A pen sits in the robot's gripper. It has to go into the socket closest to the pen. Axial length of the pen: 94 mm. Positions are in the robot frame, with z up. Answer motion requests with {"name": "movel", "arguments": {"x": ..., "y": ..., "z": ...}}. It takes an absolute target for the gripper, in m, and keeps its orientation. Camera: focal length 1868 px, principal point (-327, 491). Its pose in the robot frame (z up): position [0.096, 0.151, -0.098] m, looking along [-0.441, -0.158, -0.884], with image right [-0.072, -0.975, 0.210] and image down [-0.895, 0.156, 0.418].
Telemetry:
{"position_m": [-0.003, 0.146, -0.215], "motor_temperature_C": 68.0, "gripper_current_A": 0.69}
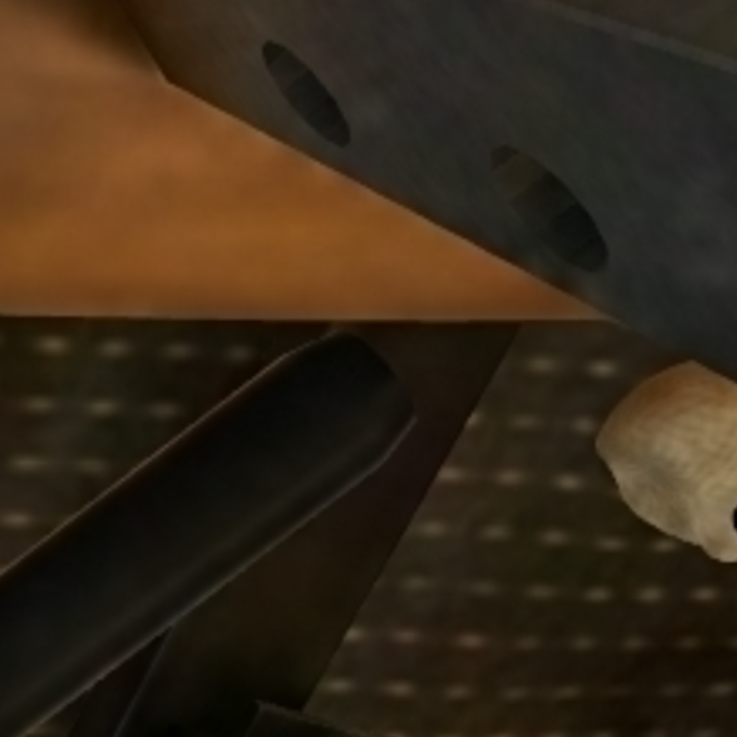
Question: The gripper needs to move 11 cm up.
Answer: {"name": "movel", "arguments": {"x": -0.003, "y": 0.146, "z": -0.105}}
